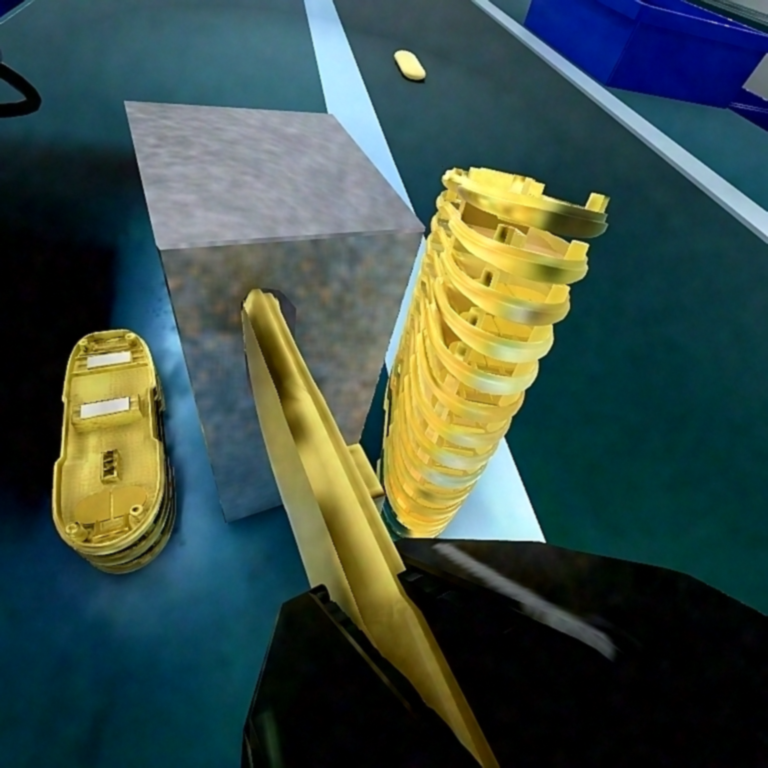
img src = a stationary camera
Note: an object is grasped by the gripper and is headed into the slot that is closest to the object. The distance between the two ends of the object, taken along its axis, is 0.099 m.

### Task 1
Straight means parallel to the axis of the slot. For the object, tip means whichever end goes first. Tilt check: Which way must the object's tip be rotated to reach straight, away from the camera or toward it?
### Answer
The tip must be rotated 8° toward the camera.
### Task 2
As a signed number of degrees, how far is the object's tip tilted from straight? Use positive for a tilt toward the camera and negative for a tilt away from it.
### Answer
-8°
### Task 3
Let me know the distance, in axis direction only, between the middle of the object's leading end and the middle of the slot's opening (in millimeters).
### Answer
1.2 mm
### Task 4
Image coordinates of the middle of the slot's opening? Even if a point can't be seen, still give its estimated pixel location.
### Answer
[270, 351]
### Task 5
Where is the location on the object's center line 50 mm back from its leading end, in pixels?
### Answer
[343, 546]
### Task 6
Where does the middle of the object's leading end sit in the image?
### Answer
[255, 326]
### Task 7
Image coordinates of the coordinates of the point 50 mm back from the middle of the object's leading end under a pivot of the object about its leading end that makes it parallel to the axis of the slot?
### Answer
[343, 563]
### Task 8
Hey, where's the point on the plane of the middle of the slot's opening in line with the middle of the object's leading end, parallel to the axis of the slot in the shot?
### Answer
[254, 322]
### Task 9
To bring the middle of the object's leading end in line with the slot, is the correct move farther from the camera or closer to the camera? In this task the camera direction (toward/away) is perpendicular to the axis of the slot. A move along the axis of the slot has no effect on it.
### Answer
Farther
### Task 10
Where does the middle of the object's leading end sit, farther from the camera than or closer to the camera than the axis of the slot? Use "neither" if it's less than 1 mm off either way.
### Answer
Closer
